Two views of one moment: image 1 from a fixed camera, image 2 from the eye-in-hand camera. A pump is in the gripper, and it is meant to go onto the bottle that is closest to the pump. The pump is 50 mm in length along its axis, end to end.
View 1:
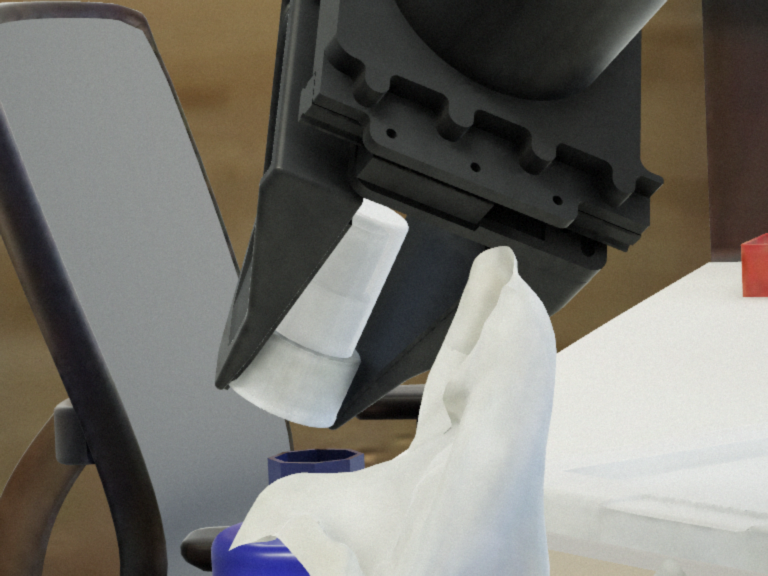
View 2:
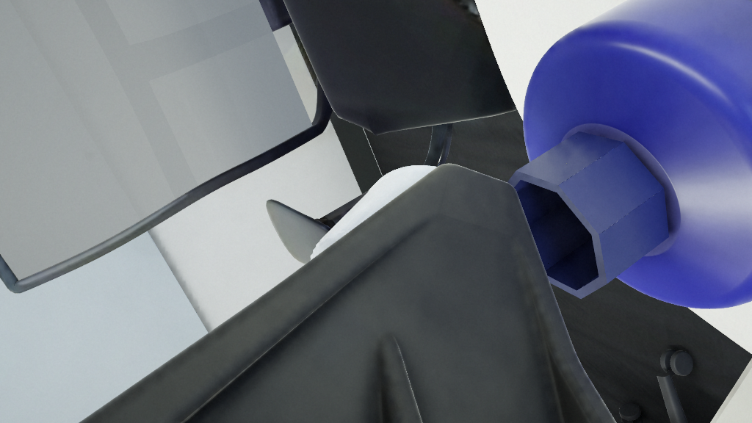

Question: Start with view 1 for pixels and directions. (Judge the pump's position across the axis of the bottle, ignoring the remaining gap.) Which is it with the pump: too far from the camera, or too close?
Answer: Too far from the camera, 6.3 mm.

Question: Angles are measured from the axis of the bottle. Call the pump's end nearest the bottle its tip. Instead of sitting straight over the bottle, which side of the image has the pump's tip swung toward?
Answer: Left

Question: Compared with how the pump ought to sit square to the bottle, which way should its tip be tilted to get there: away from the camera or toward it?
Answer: Toward it

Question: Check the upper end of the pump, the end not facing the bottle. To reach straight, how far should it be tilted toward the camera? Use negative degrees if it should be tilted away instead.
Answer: -10°

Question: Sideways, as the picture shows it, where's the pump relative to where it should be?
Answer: Too far left

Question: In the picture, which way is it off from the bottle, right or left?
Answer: left

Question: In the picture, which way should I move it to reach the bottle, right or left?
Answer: right
